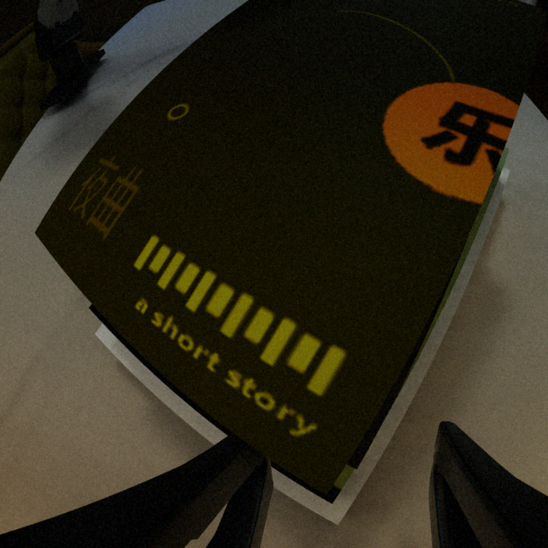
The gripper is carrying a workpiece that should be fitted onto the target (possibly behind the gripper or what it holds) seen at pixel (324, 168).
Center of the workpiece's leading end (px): (317, 123)
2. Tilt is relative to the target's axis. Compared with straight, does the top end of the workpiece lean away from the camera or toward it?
toward
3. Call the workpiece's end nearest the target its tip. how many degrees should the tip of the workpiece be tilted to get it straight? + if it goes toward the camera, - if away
+9°
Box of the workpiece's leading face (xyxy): [80, 4, 535, 466]
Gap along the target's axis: 27.2 mm
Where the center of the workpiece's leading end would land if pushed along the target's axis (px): (319, 168)
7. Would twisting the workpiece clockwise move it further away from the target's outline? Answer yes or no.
Yes
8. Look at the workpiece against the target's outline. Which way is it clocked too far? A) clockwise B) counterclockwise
A
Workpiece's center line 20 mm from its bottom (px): (308, 88)
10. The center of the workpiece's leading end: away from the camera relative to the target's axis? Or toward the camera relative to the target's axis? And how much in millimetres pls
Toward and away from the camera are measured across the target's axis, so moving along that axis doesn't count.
Toward, 0.1 mm
